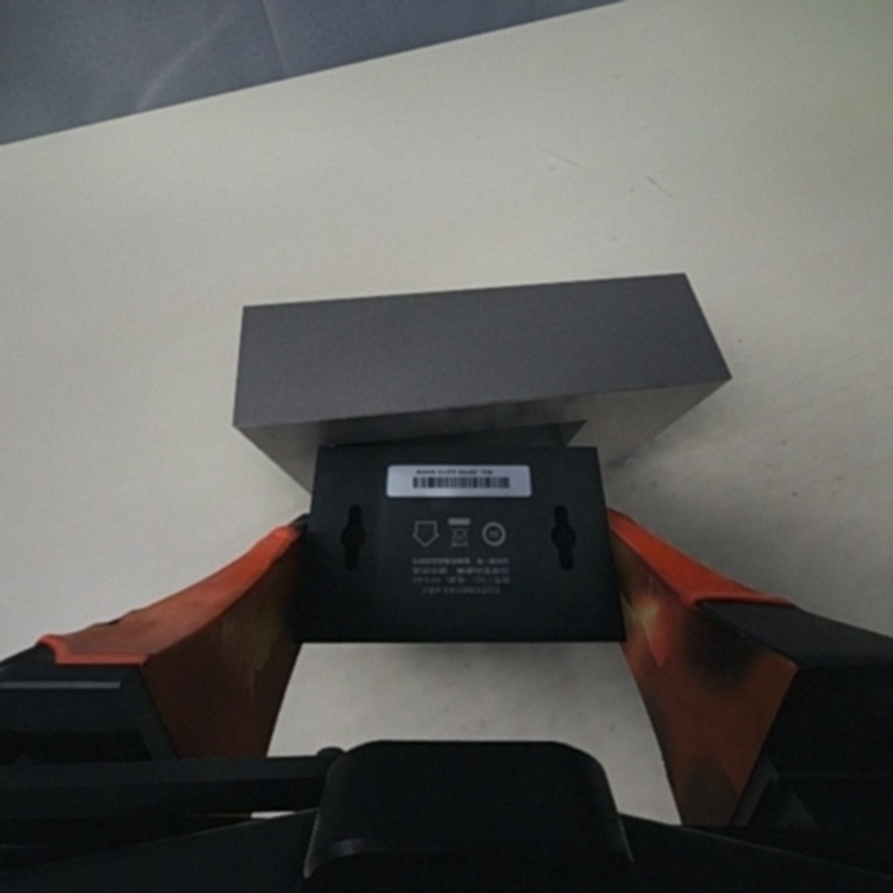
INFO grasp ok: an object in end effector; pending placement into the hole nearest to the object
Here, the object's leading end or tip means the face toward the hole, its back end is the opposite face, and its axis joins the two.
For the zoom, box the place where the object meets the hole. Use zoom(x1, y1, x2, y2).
zoom(210, 280, 670, 740)
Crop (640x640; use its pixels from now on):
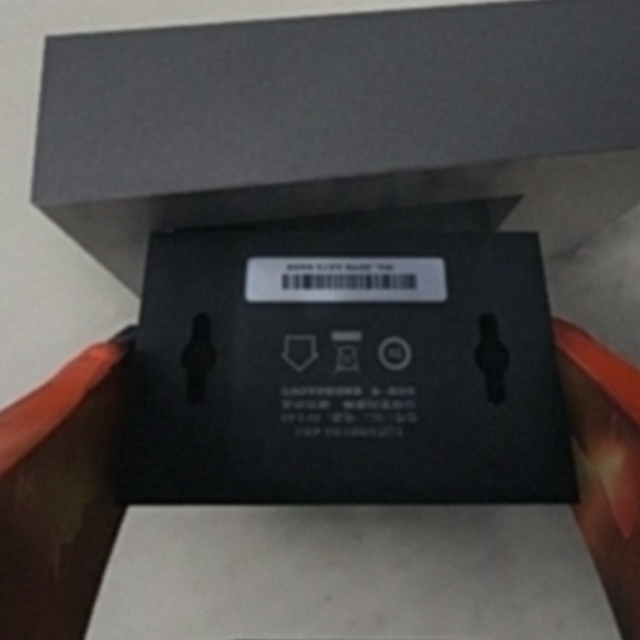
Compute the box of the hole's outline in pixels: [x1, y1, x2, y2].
[147, 194, 525, 267]
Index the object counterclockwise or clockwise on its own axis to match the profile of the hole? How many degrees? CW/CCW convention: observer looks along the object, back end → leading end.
1 degree clockwise
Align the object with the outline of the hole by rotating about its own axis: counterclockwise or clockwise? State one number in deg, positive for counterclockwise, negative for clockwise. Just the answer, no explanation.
-1
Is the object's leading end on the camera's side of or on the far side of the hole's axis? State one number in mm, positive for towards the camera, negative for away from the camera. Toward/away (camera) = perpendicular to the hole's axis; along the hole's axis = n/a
1.6
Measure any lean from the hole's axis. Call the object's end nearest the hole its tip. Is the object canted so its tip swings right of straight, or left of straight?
Right
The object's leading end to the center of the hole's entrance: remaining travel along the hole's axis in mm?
5.0 mm
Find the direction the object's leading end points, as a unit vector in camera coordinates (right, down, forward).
[0.00, -0.93, 0.38]
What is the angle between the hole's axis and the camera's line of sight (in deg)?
69
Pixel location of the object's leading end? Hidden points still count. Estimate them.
(342,250)
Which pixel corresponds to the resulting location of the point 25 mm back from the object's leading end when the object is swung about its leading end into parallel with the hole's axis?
(357,359)
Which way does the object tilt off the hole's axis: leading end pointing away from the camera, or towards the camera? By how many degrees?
1 degree away
